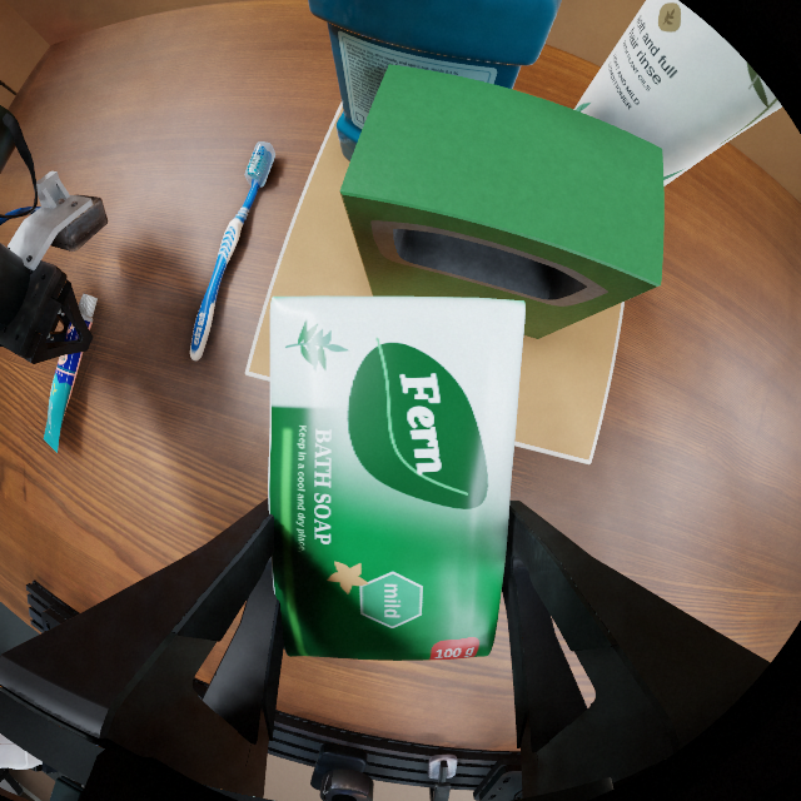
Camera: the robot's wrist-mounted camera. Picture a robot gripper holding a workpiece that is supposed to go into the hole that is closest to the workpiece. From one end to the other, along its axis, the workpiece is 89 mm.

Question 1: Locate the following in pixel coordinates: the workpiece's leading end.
(399, 300)
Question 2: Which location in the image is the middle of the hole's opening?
(488, 266)
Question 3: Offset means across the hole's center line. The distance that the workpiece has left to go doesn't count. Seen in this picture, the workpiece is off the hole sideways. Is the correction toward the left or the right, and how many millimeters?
Toward the right, 20 mm
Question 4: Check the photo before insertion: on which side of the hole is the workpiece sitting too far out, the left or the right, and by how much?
The left, 20 mm
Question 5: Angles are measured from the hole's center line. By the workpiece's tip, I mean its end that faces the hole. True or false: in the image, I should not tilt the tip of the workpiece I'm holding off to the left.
True
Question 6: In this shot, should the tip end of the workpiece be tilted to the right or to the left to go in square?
It should be tilted to the right.
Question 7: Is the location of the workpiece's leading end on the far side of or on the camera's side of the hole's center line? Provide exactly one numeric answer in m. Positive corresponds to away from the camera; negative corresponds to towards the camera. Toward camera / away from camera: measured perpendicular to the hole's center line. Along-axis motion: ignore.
-0.020
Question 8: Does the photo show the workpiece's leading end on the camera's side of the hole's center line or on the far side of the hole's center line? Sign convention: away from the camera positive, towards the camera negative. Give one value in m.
-0.020
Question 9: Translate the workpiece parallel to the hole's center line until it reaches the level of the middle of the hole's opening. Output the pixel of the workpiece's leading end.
(420, 221)
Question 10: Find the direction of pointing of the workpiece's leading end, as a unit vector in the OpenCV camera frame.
[0.02, -1.00, -0.03]
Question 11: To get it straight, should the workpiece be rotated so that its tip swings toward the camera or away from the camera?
Away from the camera
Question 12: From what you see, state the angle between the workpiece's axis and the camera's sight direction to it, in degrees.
77°
